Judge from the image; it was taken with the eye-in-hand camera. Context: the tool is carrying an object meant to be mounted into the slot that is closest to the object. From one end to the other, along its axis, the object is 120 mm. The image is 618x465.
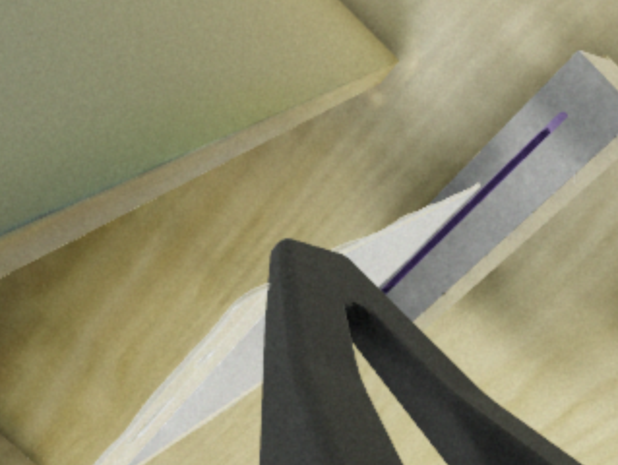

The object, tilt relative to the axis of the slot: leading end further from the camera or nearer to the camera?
Further
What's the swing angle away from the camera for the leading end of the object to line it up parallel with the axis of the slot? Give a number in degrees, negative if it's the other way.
-3
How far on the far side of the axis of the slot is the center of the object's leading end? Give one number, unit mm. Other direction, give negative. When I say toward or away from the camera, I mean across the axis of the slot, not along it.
12.8
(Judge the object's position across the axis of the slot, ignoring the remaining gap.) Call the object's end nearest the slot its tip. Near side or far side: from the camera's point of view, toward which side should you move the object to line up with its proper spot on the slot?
Near side
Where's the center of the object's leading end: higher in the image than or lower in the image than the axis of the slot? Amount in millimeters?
9.8 mm lower
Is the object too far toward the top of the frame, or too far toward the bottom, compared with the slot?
Too far toward the bottom
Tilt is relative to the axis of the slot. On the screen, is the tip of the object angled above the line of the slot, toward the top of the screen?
Yes
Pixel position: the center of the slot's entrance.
(458,218)
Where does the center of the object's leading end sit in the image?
(395,269)
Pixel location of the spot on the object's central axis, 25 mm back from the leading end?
(360,291)
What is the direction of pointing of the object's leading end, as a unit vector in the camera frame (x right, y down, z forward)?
[0.48, -0.30, 0.83]
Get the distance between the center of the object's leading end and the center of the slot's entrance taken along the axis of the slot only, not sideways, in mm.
25.8
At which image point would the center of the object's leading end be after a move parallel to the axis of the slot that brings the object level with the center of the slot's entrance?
(431,257)
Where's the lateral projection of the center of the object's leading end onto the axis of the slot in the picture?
(423,226)
